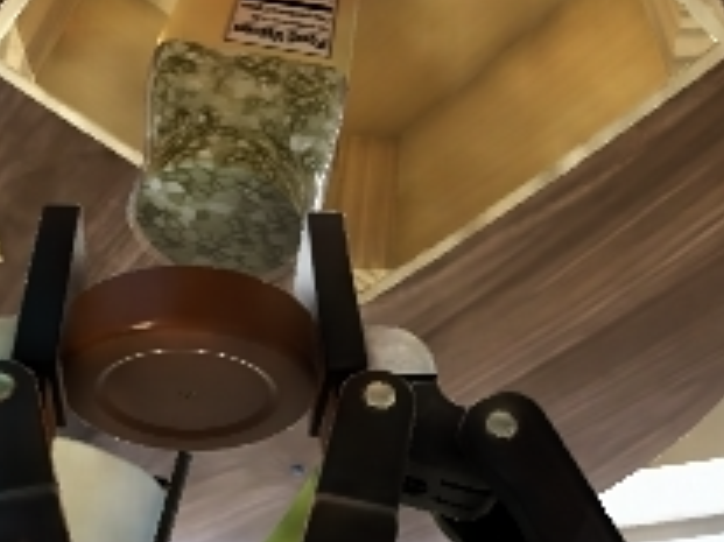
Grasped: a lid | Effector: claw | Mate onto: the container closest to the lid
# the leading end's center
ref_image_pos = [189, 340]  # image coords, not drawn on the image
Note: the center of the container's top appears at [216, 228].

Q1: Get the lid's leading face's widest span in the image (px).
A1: 256 px

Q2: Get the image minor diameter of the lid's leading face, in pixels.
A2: 139 px

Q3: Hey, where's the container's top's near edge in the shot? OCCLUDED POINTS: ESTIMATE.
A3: [232, 164]

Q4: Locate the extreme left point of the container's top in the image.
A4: [125, 205]

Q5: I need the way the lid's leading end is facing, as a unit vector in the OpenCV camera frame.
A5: [0.03, -0.66, 0.75]

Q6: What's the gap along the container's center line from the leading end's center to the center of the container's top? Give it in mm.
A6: 28.6 mm

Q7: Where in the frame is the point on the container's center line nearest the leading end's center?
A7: [185, 345]

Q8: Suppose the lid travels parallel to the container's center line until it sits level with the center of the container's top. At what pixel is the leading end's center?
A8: [219, 223]

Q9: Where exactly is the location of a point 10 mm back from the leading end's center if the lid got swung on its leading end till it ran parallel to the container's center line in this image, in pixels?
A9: [177, 387]
